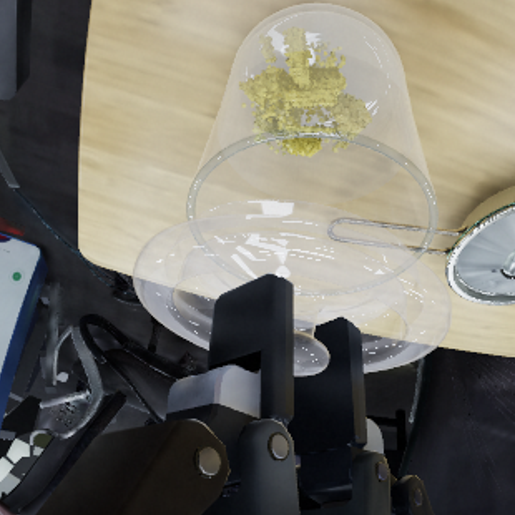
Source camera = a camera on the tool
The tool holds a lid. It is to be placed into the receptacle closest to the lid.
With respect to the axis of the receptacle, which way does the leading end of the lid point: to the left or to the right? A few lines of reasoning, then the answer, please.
Leading end at (296, 270)
10 mm back along its center line: (291, 301)
If it were straight, that would be at (294, 299)
The difference has a component of 3.0 px to the left
At about 3.56 px/mm, that's 3.0 / 3.56 = 0.8 mm
Its tail end leans asin(0.8 / 10) = 5° that way, so its leading end points to the right
=> Right

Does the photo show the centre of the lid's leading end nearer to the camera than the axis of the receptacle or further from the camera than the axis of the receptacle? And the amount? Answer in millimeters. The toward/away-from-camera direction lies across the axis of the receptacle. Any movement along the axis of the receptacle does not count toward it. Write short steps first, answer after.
Leading end at (296, 270), receptacle at (311, 230)
Gap along the axis ≈ 23.4 mm
Pushed straight in, it lands at (300, 211)
Its miss has a component of 18.8 px nearer to the camera
Scale that way ≈ 1.95 px/mm
Offset = 18.8 / 1.95 = 9.6 mm
=> 9.6 mm nearer

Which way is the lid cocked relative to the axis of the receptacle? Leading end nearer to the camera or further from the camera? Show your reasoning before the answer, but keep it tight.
Leading end at (296, 270)
10 mm back along its center line: (291, 301)
If it were straight, that would be at (294, 299)
The difference has a component of 2.0 px further from the camera
At about 1.8 px/mm, that's 2.0 / 1.8 = 1.1 mm
Its tail end leans asin(1.1 / 10) = 6° that way, so its leading end points nearer to the camera
=> Nearer

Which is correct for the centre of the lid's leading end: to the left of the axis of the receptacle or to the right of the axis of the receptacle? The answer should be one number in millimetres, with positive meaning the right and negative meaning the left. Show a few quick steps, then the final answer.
Leading end at (296, 270), receptacle at (311, 230)
Gap along the axis ≈ 23.4 mm
Pushed straight in, it lands at (300, 211)
Its miss has a component of 12.0 px to the left
Scale that way ≈ 3.01 px/mm
Offset = 12.0 / 3.01 = 4.0 mm
=> -4.0
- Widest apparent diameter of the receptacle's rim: 236 px
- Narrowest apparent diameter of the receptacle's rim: 154 px
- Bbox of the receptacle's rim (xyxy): [194, 139, 430, 293]
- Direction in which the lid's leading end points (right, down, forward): [0.14, -0.76, 0.64]
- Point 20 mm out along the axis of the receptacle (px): (309, 279)
